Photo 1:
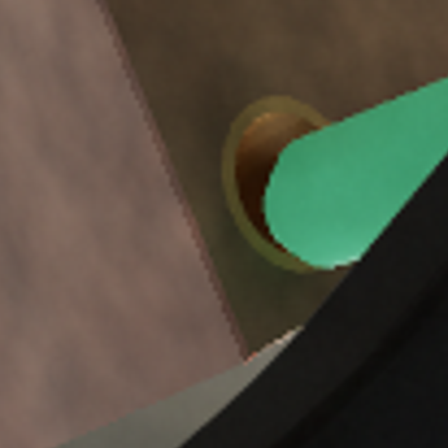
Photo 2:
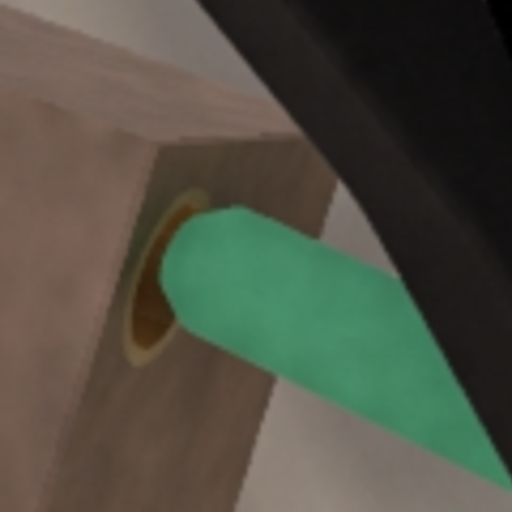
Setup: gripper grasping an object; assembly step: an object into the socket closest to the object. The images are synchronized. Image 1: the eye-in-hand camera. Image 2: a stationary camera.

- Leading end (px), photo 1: (291, 210)
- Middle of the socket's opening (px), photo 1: (292, 182)
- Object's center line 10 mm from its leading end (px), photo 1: (398, 171)
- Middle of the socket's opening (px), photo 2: (167, 277)
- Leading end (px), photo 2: (183, 252)
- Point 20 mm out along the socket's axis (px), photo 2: (448, 383)
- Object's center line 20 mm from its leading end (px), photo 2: (448, 380)
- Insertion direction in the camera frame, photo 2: [-0.86, -0.31, 0.40]
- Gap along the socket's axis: 1.1 mm
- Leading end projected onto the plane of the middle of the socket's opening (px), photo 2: (167, 247)
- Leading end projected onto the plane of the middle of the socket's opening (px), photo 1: (281, 216)
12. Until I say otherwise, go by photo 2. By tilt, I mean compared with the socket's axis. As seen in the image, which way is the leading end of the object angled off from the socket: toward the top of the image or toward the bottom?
top
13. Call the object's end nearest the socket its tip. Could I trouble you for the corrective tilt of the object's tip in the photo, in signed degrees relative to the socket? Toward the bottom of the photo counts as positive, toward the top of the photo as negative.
+4.6°
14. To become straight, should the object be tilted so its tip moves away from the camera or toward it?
It should be tilted so its tip moves toward the camera.
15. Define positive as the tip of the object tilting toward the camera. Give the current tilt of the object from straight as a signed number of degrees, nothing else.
-3.9
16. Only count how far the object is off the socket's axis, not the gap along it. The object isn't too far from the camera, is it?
No, it isn't.
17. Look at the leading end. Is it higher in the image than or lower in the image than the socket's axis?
Higher
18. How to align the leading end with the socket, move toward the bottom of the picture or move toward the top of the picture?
Down
